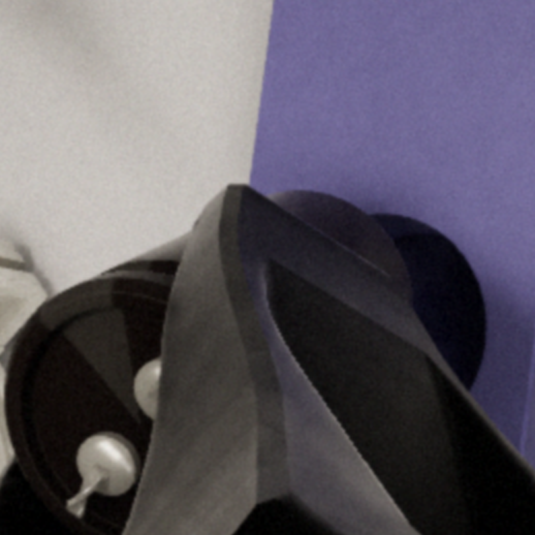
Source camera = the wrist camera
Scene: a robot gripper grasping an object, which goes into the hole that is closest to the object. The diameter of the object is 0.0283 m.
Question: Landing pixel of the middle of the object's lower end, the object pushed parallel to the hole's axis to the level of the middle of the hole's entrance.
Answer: (343, 305)
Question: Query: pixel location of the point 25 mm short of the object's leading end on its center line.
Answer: (235, 353)
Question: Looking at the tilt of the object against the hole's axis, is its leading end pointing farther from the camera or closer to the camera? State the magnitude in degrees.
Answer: 12° farther
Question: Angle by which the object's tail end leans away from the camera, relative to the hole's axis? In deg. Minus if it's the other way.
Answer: -12
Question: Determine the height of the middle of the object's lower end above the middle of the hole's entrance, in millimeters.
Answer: 10.1
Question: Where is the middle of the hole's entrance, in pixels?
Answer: (373, 331)
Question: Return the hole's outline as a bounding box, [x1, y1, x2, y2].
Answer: [269, 214, 485, 450]
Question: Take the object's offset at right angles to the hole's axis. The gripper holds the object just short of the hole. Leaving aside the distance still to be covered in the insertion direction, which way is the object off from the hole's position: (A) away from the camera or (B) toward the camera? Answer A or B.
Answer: A
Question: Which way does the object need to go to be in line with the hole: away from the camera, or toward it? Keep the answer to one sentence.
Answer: It needs to go toward the camera.
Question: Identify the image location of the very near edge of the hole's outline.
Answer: (482, 359)
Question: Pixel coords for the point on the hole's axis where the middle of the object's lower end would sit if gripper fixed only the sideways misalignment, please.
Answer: (340, 323)
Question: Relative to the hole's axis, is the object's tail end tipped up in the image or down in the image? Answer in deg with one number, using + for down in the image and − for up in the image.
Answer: 19
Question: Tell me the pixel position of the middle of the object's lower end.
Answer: (310, 296)
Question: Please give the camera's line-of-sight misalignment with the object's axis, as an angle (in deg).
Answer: 24
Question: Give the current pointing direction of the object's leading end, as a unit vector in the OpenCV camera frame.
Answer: [0.29, -0.30, 0.91]
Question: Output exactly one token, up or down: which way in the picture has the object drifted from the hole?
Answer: up
